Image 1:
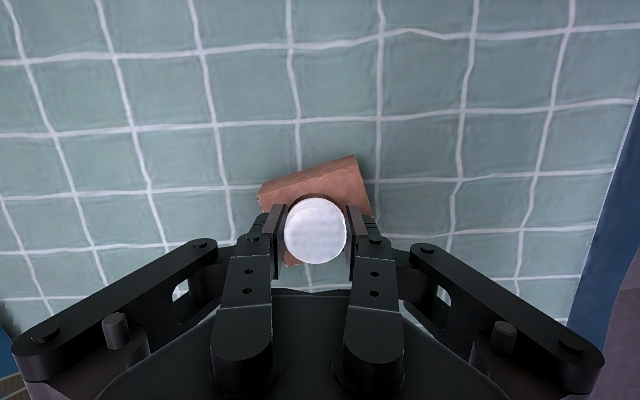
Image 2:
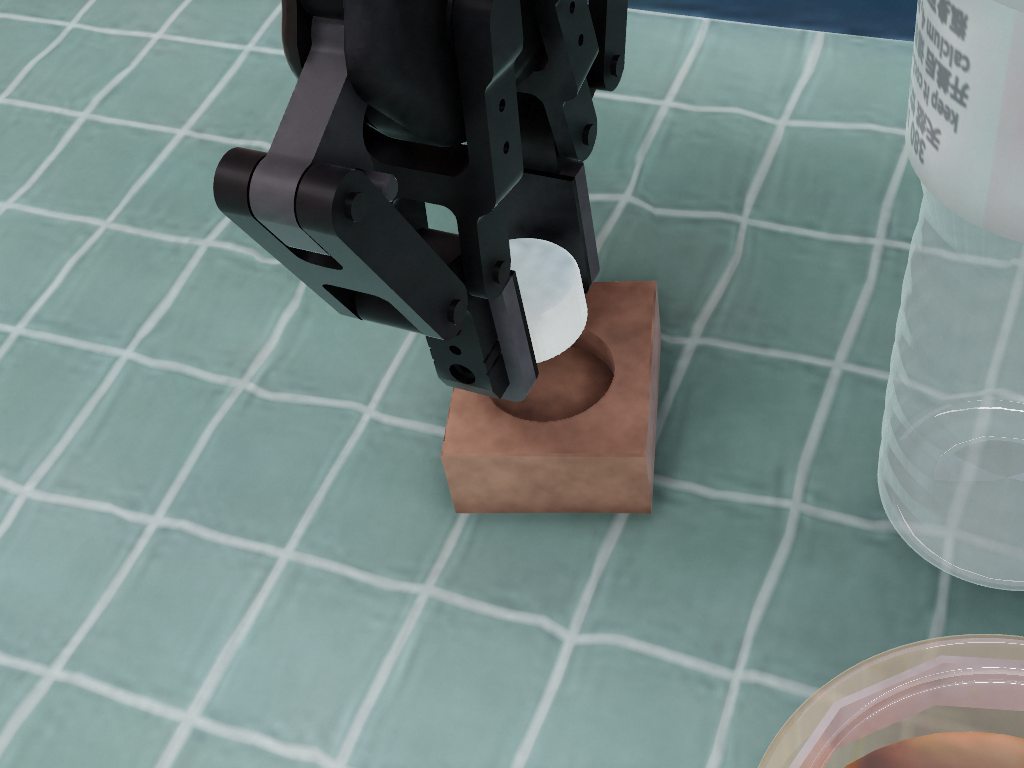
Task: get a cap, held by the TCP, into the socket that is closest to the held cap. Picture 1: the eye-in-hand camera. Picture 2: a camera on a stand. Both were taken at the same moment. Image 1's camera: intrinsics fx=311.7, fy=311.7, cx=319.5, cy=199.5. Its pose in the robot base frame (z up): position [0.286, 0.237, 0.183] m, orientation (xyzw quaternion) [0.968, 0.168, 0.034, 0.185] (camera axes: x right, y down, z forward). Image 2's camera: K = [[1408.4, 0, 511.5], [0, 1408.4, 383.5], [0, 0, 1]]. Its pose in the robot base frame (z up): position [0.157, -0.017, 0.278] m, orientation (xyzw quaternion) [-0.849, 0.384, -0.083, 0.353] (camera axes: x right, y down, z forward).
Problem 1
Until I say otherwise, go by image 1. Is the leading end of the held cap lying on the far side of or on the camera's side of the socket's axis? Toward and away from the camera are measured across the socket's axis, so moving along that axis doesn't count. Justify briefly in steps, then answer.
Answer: Image 1: leading end at (315, 225), socket at (315, 219)
Image 2: leading end at (524, 320), socket at (548, 371)
Let g be the gap along the axis, d the offset away from image 1's camera, and s the offset to the right in image 1
s ≈ 0.3 mm
In image 1 it looks 2.9 mm out along the axis: 0.43 g + 0.9 d = 2.9
In image 2 it looks 13.0 mm out along the axis: 0.68 g - 0.39 d + 0.62 s = 13.0
Solving: g = 16.2 mm, d = -4.5 mm
Answer: Camera's side
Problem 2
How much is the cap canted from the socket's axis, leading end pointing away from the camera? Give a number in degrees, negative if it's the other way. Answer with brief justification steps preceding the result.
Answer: If it were straight, the cap would be seen about 26° from end-on
It's seen about 24° from end-on
Its rear end leans 26 - 24 = 2° towards the camera, so its leading end points away from the camera
Answer: 2
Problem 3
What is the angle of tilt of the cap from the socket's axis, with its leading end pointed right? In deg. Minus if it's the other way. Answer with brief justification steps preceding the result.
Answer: Leading end at (315, 225)
10 mm back along its center line: (315, 233)
If it were straight, that would be at (315, 234)
The difference has a component of 0.0 px left
At about 2.07 px/mm, that's 0.0 / 2.07 = 0.0 mm
Its rear end leans asin(0.0 / 10) = 0° that way
Answer: 0
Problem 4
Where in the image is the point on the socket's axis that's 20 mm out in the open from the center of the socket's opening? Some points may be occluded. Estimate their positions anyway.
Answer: (314, 236)
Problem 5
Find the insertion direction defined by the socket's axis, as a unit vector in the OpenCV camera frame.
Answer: [0.00, -0.37, 0.93]
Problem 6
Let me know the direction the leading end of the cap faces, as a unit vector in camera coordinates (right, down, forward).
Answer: [0.00, -0.34, 0.94]
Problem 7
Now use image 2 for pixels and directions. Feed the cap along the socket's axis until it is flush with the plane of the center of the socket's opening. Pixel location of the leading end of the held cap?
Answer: (532, 366)
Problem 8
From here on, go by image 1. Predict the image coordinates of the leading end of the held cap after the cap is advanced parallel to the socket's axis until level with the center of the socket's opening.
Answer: (315, 212)
